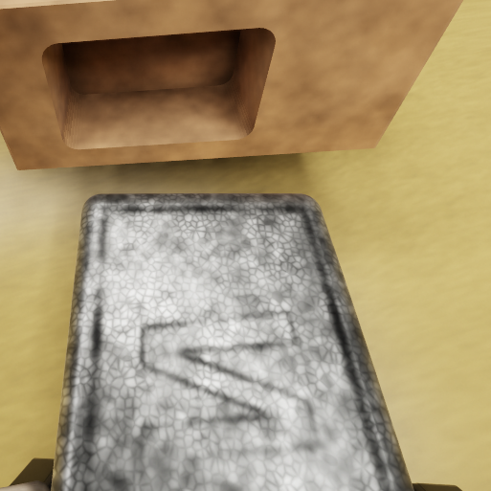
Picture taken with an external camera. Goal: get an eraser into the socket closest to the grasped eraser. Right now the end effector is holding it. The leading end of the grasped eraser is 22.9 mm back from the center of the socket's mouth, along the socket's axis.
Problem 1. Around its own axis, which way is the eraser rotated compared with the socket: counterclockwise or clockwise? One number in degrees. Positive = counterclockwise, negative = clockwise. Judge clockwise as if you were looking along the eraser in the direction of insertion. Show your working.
Across its leading end, its midline runs from [93, 219] to [290, 219]
Matched to the socket, that would run from [93, 220] to [292, 217]
So it's rolled about 2° clockwise
Answer: -2
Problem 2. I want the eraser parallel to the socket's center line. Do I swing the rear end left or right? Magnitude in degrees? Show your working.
Leading end at [191, 219]
30 mm back along its center line: [204, 360]
If it were straight, that would be at [214, 356]
The difference has a component of 9.7 px left
At about 5.31 px/mm, that's 9.7 / 5.31 = 1.8 mm
Its rear end leans asin(1.8 / 30) = 3° that way, so its leading end points right
Answer: right, 3°
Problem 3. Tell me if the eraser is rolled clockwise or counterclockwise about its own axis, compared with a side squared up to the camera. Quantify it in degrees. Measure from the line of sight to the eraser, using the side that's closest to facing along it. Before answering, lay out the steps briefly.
Across its leading end, its midline runs from [93, 219] to [290, 219]
Square to the camera, that would run from [95, 225] to [294, 212]
So it's rolled about 8° clockwise
Answer: clockwise, 8°
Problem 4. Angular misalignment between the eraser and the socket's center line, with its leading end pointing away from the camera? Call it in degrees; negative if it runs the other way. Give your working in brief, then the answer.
If it were straight, the eraser would be seen about 58° from end-on
It's seen about 64° from end-on
Its rear end leans 64 - 58 = 6° away from the camera, so its leading end points toward the camera
Answer: -6
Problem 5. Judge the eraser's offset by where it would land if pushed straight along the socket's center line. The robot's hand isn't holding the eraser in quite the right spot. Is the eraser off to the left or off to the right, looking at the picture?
It's off to the right.
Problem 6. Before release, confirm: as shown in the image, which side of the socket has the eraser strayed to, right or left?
Right
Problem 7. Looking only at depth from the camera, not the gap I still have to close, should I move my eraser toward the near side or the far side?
Toward the near side.
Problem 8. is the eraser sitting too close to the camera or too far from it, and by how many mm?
too far from the camera, 20.7 mm
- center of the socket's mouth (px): [157, 97]
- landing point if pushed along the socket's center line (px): [179, 151]
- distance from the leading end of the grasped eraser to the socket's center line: 21.0 mm
